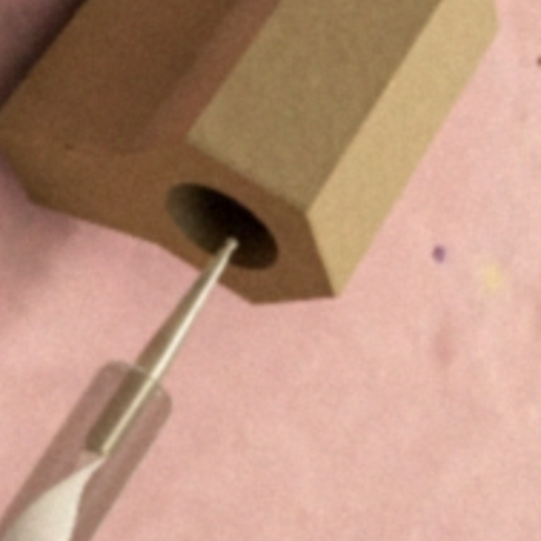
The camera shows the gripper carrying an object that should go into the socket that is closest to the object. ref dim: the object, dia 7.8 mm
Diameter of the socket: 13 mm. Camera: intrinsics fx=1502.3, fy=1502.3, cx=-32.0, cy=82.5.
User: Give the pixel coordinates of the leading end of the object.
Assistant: (233, 239)
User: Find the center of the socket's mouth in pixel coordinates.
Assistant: (221, 227)
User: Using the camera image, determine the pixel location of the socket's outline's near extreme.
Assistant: (237, 201)
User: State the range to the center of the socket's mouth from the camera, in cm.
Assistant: 15.6 cm
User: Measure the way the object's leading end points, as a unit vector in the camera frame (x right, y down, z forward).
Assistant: [0.57, -0.74, 0.36]
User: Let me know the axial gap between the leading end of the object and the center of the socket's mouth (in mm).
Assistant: 4.9 mm
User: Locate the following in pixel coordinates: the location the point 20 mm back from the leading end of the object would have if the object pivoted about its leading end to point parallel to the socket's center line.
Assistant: (125, 404)
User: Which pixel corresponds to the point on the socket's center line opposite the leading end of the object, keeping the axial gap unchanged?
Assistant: (197, 263)
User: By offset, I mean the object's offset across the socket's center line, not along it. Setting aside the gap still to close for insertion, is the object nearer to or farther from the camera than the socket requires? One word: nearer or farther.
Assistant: nearer
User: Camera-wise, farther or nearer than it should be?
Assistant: Nearer
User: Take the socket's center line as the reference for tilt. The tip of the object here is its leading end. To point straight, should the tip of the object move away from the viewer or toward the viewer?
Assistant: away
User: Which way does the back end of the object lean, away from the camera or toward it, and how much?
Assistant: Away from the camera, 6 degrees.
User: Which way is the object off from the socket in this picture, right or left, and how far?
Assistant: Right, 1.6 mm
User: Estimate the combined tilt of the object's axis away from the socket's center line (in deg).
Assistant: 6 degrees
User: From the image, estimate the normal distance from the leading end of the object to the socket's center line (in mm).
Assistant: 9.0 mm
